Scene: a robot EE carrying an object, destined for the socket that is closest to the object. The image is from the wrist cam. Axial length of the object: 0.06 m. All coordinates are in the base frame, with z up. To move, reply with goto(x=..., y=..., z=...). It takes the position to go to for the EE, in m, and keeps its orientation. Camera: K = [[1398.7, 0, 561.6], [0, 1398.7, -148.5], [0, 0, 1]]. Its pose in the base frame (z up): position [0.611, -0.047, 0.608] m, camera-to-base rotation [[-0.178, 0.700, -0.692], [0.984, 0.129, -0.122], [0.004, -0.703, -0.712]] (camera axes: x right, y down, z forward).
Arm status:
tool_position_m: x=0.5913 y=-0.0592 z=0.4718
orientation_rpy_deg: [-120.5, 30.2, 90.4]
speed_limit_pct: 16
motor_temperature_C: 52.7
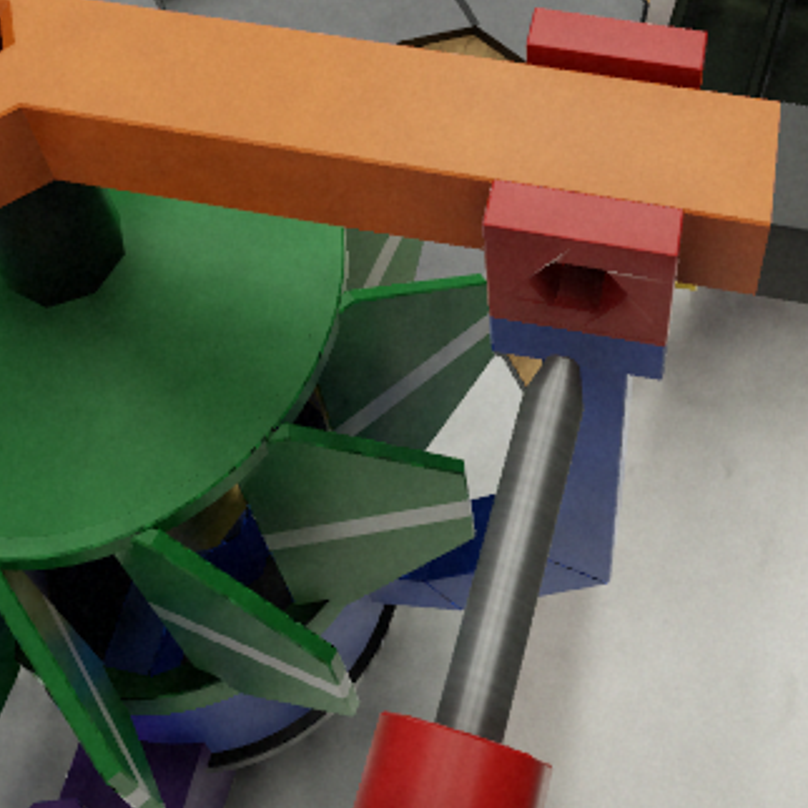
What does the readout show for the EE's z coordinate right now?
0.4718 m
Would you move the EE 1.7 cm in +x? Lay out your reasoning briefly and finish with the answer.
Now at x=0.5913 y=-0.0592 z=0.4718
Move by x=0.0170 y=0.0000 z=0.0000
x: 0.5913 + 0.0170 = 0.6083
y: -0.0592 + 0.0000 = -0.0592
z: 0.4718 + 0.0000 = 0.4718
=> goto(x=0.6083, y=-0.0592, z=0.4718)
